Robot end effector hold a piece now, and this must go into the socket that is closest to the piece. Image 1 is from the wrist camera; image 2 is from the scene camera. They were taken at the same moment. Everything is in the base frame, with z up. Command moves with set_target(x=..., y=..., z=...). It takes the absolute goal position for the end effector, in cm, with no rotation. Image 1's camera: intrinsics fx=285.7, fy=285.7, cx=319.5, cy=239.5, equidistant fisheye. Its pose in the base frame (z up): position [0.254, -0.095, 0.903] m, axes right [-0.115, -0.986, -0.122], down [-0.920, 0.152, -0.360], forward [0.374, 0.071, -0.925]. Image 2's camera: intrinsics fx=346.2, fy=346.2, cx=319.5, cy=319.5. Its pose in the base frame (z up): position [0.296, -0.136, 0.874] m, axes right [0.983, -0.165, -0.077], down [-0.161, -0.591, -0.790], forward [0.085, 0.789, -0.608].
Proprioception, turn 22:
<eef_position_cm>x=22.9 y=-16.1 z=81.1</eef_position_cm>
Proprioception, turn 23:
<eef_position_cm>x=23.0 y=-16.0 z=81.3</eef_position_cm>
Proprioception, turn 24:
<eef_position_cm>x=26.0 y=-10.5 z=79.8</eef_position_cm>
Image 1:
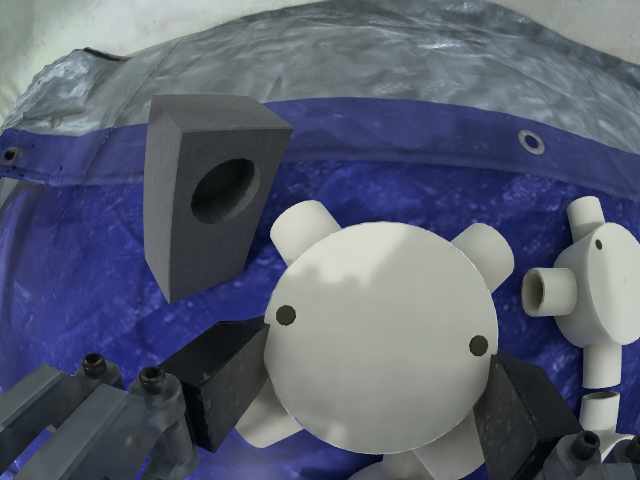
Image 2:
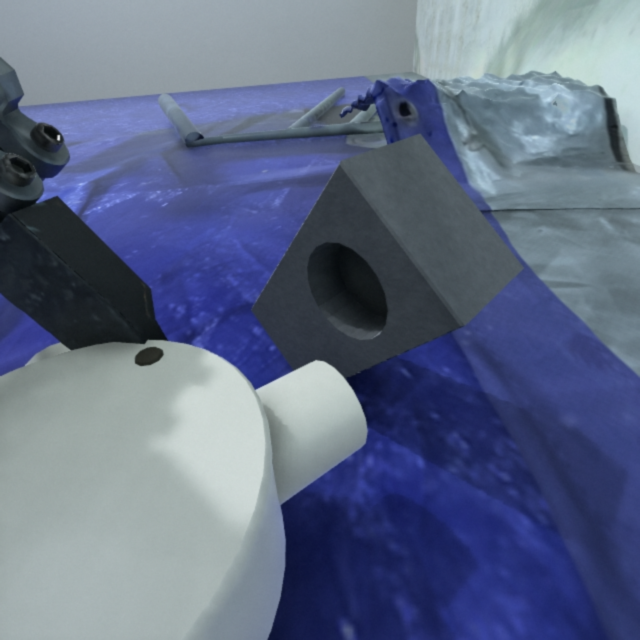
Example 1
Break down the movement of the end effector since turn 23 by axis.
x=3.0 y=5.5 z=-1.5
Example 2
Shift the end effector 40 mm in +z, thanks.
set_target(x=26.0, y=-10.5, z=83.8)
